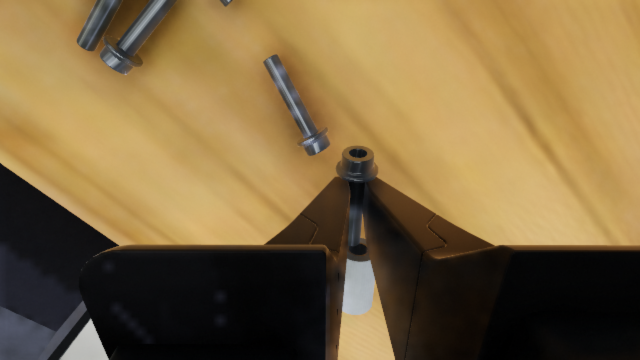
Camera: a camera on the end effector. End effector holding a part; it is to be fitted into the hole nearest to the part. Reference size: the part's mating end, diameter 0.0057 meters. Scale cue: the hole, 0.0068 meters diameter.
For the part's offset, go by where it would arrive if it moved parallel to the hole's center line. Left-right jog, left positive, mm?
-2.4 mm
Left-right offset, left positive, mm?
2.4 mm
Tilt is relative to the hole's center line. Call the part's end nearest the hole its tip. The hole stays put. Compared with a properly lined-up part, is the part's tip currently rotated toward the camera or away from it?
The tip is rotated 10° away from the camera.
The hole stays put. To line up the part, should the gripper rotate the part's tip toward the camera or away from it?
Rotate the tip 10° toward the camera.
